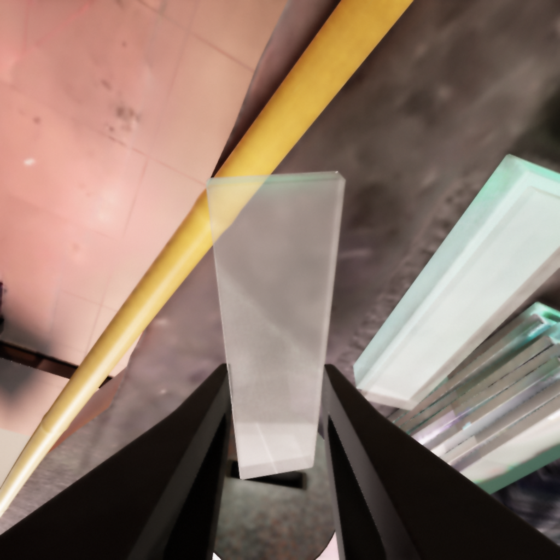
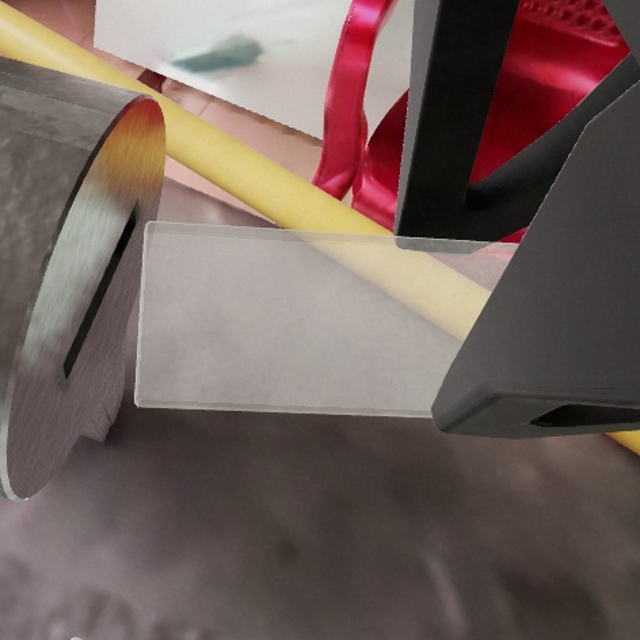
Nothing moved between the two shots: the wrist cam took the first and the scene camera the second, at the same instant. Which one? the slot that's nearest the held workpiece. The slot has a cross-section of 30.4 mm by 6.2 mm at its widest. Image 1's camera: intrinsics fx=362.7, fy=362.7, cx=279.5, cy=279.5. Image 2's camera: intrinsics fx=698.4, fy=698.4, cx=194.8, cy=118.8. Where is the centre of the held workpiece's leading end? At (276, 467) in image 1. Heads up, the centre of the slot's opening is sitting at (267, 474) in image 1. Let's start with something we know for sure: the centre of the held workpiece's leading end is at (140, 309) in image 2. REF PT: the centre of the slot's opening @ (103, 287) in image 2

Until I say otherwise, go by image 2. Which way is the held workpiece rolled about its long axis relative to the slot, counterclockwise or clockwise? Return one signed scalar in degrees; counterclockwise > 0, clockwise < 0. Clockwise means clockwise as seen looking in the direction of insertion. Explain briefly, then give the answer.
Across its leading end, its midline runs from (134, 405) to (145, 225)
Matched to the slot, that would run from (135, 400) to (144, 232)
So it's rolled about 11° counterclockwise
Final answer: 11

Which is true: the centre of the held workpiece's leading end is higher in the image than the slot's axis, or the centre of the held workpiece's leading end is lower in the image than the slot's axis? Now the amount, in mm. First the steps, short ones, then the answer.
Leading end at (140, 309), slot at (103, 287)
Gap along the axis ≈ 7.1 mm
Pushed straight in, it lands at (99, 296)
Its miss has a component of 9.6 px down in the image
Scale that way ≈ 6.29 px/mm
Offset = 9.6 / 6.29 = 1.5 mm
Final answer: lower, 1.5 mm

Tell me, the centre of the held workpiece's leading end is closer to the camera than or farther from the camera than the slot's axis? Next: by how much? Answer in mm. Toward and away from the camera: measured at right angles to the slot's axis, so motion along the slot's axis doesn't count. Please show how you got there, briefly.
Image 2: leading end at (140, 309), slot at (103, 287)
Image 1: leading end at (276, 467), slot at (267, 474)
Let g be the gap along the axis, d the offset away from image 2's camera, and s the offset downward in image 2
s ≈ 1.5 mm
In image 2 it looks 6.8 mm out along the axis: 0.97 g + 0.22 d = 6.8
In image 1 it looks 1.3 mm across the axis (right is positive): -0.85 d + 0.53 s = 1.3
Solving: g = 7.1 mm, d = -0.6 mm
Final answer: closer, 0.6 mm

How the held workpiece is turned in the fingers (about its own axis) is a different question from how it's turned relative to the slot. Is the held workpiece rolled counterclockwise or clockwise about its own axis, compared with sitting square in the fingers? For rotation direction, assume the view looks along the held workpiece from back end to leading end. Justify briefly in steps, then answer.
Across its leading end, its midline runs from (134, 405) to (145, 225)
Square in the fingers, that would run from (135, 400) to (144, 231)
So it's rolled about 10° counterclockwise
Final answer: counterclockwise

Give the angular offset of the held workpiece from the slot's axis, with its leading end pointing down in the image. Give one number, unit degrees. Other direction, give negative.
14

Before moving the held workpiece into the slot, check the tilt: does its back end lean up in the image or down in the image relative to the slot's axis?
up

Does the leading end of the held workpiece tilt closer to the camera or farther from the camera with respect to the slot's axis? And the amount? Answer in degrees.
closer, 12°

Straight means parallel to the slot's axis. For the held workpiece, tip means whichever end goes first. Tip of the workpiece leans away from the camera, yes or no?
No
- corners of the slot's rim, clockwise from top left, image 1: (232, 460), (302, 473), (302, 488), (230, 476)
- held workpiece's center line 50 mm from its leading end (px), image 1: (276, 386)
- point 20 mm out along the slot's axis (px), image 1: (282, 453)
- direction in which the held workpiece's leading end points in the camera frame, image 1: [-0.01, 0.82, 0.58]
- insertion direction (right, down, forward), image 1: [-0.30, 0.73, 0.61]
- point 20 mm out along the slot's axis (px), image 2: (219, 323)
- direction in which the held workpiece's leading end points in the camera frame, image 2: [-0.99, -0.08, -0.09]
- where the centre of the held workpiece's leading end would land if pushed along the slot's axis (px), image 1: (271, 475)
